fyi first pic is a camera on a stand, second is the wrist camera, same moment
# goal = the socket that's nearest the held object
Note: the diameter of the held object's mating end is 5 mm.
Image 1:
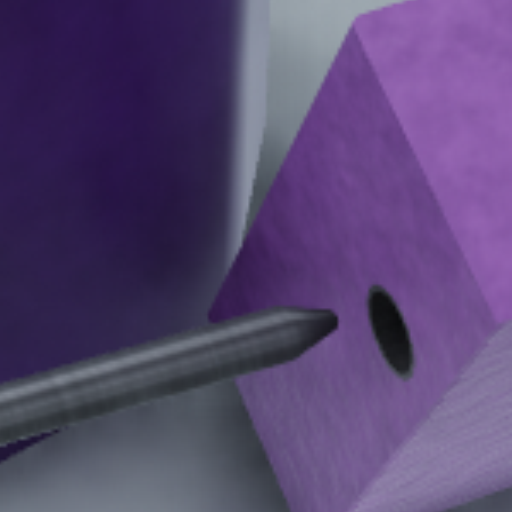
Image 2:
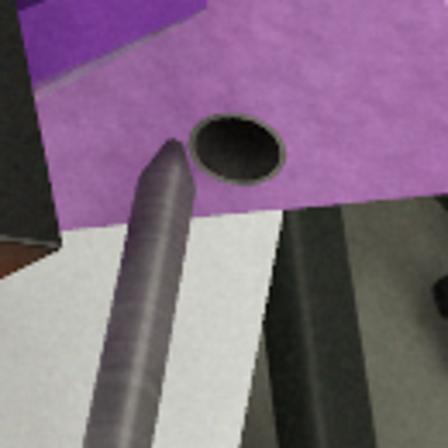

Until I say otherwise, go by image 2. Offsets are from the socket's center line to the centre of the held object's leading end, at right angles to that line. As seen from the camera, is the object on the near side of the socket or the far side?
near

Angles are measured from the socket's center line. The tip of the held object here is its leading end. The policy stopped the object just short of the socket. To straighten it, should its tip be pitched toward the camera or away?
Its tip should be pitched toward the camera.

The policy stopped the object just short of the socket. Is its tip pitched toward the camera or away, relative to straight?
Its tip is pitched away from the camera.

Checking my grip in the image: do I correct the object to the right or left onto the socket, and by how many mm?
Right, 5.3 mm

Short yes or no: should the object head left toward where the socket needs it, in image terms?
No

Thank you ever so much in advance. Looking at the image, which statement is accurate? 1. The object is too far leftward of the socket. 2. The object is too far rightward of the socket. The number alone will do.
1
